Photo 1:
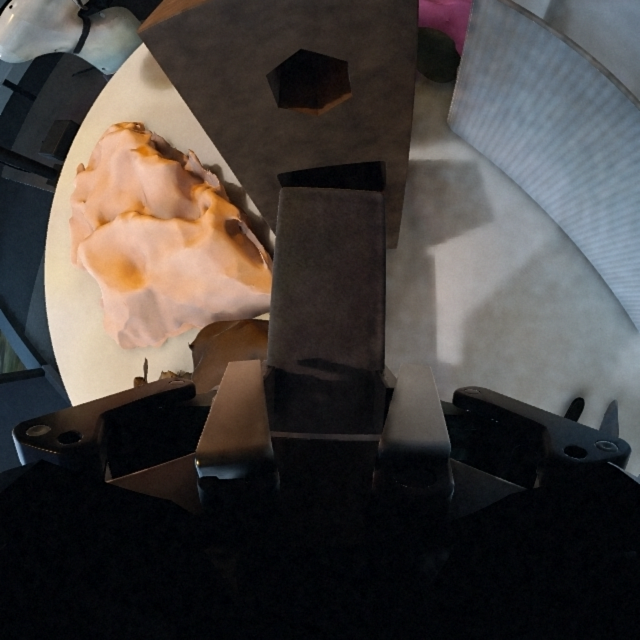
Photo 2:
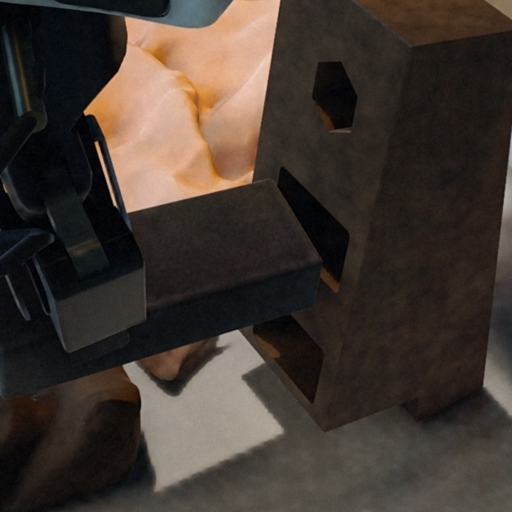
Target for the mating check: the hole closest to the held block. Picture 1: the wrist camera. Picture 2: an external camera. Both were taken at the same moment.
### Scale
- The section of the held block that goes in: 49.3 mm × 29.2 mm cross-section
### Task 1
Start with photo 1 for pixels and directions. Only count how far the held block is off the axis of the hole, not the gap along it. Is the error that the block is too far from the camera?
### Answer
Yes

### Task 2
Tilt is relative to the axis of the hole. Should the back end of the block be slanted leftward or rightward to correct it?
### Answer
It should be slanted rightward.

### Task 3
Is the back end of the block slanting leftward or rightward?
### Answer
It slants leftward.

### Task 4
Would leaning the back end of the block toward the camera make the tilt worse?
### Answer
No

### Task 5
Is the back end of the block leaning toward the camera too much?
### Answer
No

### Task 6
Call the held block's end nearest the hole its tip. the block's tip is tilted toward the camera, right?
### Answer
yes

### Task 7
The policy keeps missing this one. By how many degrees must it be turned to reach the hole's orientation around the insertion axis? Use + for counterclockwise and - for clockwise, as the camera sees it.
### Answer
9.1°

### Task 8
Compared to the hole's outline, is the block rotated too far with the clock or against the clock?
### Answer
with

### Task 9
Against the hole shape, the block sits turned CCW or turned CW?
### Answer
CW

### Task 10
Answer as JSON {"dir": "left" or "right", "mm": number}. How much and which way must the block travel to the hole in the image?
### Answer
{"dir": "right", "mm": 2}

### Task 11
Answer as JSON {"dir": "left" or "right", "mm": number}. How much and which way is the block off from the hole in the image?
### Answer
{"dir": "left", "mm": 2}

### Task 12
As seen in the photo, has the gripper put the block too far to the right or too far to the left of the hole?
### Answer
It has put it too far to the left.
